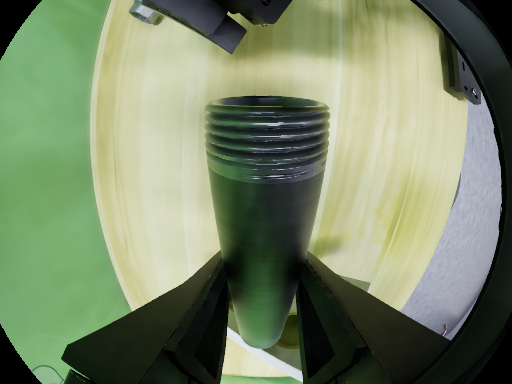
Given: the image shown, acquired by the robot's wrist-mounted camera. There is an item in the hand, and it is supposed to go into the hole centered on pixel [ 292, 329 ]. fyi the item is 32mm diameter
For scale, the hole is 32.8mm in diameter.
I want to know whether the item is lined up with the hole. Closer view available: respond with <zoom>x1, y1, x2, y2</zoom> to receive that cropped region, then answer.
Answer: <zoom>120, 134, 370, 384</zoom>
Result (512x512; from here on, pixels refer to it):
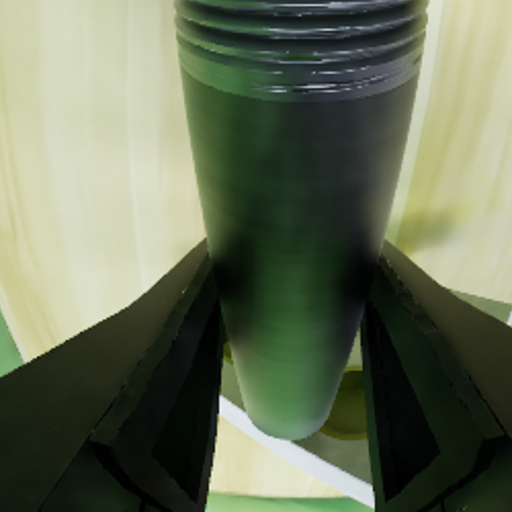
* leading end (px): (288, 401)
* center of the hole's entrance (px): (353, 400)
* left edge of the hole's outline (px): (313, 407)
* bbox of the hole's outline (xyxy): [313, 370, 394, 434]
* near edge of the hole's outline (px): (360, 433)
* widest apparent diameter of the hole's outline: 81 px
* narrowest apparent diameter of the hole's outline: 63 px
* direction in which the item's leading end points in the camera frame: [0.00, 0.85, 0.53]
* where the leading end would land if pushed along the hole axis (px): (292, 419)
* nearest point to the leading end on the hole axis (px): (352, 381)
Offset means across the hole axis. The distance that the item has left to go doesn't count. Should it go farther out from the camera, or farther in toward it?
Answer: Farther out from the camera, 4.9 mm.
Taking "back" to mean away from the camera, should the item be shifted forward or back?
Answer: back
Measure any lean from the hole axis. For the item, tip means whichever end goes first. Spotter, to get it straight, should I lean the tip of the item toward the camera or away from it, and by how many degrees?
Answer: Toward the camera, 15°
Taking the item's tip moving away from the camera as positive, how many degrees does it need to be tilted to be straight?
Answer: -15°
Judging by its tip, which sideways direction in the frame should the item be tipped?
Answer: Right
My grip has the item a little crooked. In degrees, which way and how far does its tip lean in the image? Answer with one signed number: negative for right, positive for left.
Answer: 7°
